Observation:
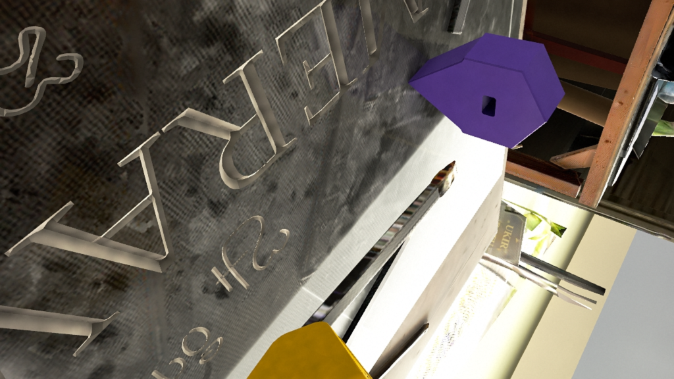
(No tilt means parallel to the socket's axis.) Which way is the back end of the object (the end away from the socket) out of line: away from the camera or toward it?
Away from the camera

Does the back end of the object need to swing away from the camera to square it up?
No

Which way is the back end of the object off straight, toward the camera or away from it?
Away from the camera, by 7°.

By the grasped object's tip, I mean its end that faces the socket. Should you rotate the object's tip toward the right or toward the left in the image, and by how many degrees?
Toward the left, 4°

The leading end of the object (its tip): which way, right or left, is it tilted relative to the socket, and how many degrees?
Right, 4°

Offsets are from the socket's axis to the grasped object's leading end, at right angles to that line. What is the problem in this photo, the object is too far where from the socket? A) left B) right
B

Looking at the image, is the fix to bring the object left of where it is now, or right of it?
The fix is to bring it left.

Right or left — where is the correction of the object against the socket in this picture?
Left

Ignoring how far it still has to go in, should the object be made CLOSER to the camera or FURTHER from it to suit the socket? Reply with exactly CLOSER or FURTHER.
FURTHER

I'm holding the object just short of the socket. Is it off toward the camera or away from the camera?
It's off toward the camera.
